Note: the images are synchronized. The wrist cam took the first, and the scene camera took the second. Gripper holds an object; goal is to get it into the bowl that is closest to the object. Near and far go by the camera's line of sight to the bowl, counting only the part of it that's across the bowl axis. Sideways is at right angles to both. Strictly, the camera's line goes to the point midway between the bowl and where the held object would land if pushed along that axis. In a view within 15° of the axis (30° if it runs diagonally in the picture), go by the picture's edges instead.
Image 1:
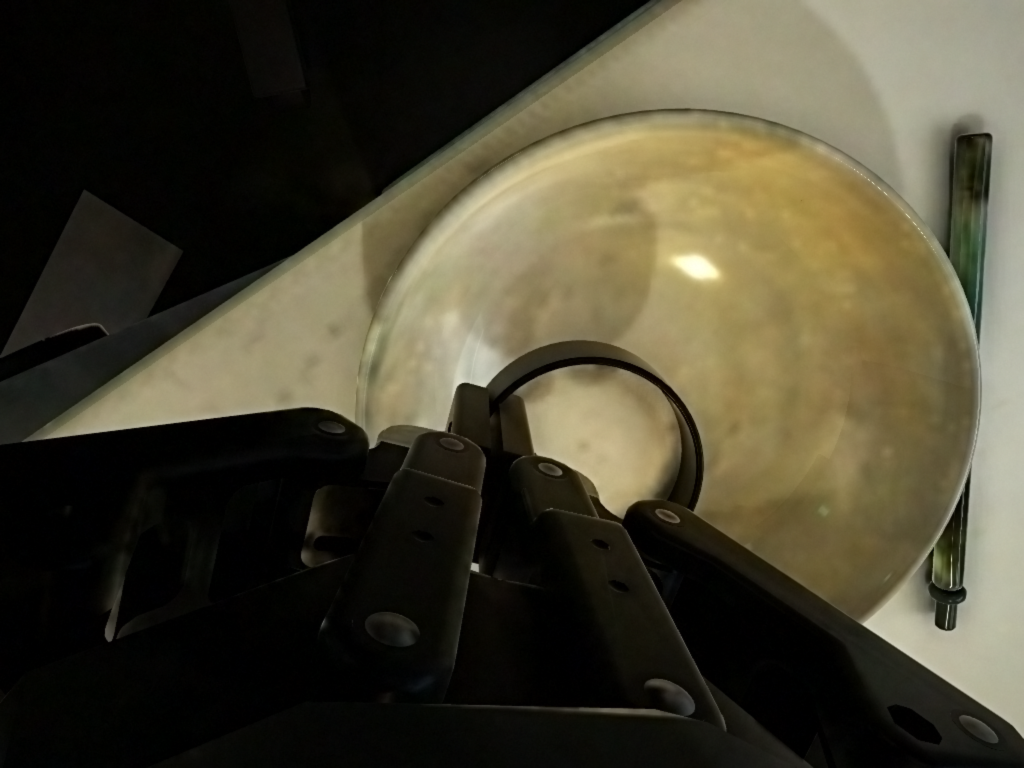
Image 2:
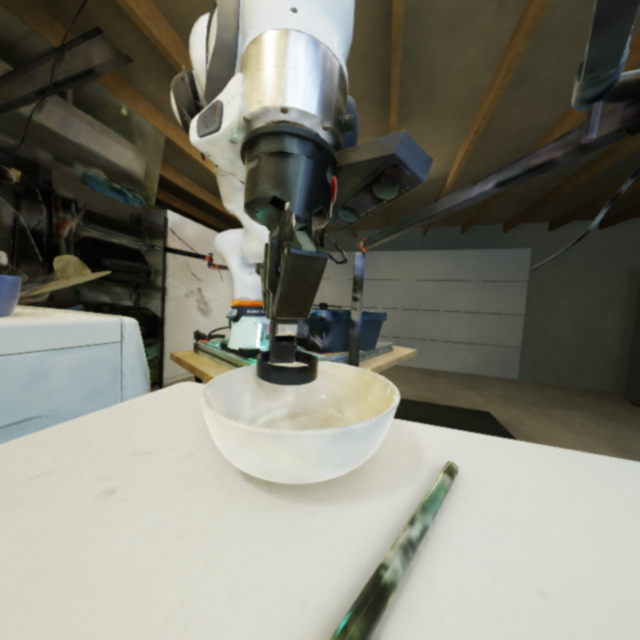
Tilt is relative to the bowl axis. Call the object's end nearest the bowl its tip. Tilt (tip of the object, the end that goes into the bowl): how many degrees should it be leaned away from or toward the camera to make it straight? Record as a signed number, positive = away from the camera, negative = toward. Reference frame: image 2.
-2.6°
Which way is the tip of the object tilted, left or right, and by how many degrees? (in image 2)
Left, 2.9 degrees
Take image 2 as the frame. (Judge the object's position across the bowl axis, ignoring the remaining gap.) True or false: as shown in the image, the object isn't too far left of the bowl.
False
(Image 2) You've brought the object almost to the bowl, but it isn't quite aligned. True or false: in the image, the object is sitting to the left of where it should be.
True
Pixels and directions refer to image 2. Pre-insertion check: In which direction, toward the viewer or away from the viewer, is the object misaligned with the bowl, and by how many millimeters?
Away from the viewer, 15.4 mm
